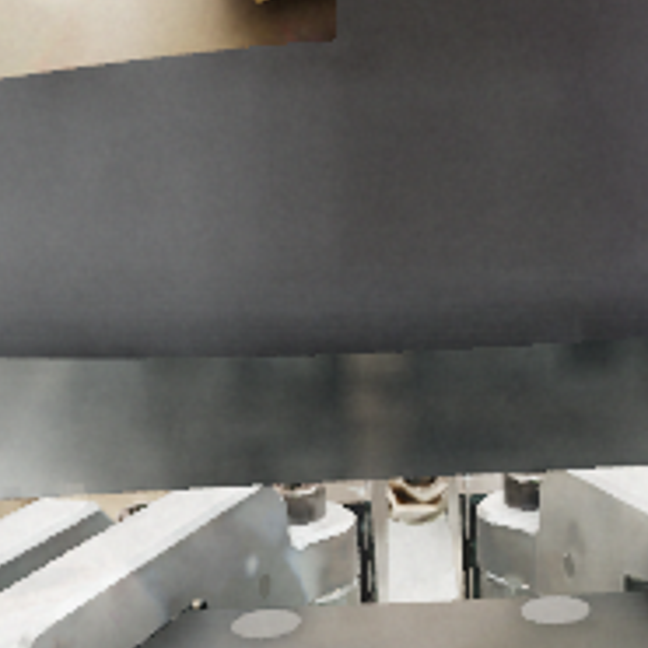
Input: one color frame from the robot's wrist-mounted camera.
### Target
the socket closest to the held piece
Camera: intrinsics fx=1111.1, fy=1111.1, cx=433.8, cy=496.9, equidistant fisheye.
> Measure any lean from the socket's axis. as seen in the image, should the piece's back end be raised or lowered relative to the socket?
it should be raised.
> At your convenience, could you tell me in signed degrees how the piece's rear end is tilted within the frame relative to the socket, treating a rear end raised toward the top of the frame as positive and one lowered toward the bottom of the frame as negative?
-13.3°
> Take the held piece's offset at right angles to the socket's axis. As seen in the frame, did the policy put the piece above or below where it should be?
Above
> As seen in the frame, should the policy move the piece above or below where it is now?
Below
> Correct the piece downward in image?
Yes
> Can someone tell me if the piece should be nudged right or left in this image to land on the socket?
It should be nudged right.
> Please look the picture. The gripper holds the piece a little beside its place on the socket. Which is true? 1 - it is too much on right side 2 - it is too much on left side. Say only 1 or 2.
2
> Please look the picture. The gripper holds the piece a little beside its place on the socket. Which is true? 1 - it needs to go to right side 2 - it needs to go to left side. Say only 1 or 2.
1
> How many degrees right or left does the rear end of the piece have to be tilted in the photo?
9.4° right.
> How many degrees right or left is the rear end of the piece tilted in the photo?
9.4° left.
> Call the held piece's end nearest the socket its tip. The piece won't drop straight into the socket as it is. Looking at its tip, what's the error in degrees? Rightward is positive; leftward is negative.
+9.4°
